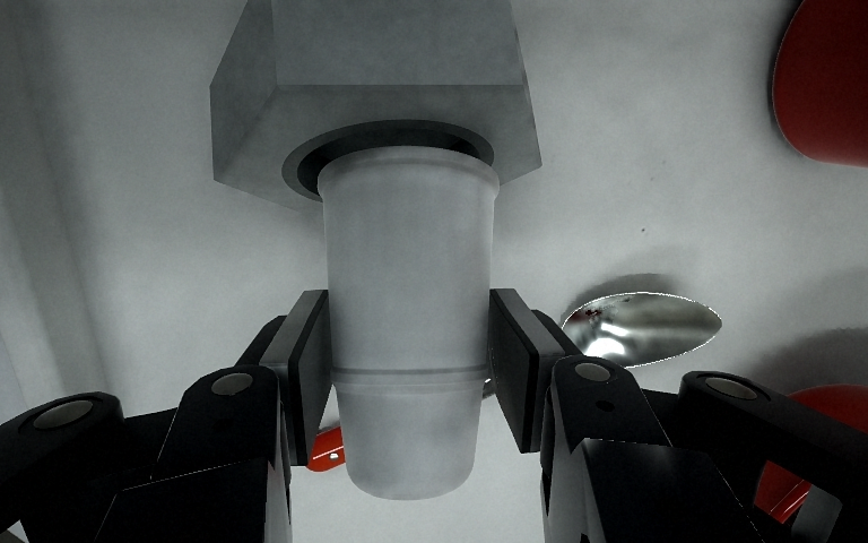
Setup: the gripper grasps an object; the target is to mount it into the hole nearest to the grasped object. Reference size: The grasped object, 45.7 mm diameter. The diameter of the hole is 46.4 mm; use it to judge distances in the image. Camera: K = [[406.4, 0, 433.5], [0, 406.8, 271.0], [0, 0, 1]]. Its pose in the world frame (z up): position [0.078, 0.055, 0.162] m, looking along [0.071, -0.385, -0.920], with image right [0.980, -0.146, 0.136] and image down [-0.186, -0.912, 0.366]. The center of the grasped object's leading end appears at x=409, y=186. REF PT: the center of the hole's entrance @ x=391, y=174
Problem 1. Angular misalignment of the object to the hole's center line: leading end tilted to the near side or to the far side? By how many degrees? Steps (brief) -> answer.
If it were straight, the object would be seen about 69° from end-on
It's seen about 69° from end-on
Its tail end leans 69 - 69 = 0°
Final answer: 0°
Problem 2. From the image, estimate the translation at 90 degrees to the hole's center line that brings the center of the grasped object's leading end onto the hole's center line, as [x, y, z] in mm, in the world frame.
[-4.3, 0.4, 0.0]
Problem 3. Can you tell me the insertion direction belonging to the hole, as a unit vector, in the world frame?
[0.07, 0.85, -0.51]
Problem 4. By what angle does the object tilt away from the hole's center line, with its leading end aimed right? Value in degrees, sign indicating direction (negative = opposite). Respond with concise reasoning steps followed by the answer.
Leading end at x=409, y=186
50 mm back along its center line: x=410, y=385
If it were straight, that would be at x=432, y=383
The difference has a component of 22.6 px left
At about 4.19 px/mm, that's 22.6 / 4.19 = 5.4 mm
Its tail end leans asin(5.4 / 50) = 6° that way, so its leading end points right
Final answer: 6
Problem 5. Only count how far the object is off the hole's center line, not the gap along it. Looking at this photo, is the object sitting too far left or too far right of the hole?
It's sitting too far right.
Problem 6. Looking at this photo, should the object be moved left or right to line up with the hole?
It should be moved left.
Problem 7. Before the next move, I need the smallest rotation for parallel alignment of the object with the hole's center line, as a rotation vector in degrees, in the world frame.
[0, 3, 5]
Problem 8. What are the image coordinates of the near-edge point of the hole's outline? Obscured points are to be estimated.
x=383, y=129
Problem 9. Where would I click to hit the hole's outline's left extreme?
x=300, y=183
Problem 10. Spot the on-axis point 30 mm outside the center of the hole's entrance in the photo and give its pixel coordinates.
x=404, y=288
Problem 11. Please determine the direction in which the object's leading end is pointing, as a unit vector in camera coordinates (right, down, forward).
[-0.01, -0.99, 0.16]
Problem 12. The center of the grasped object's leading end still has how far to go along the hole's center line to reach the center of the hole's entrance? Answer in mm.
3.6 mm
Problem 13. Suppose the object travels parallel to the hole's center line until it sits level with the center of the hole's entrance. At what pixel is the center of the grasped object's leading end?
x=407, y=172
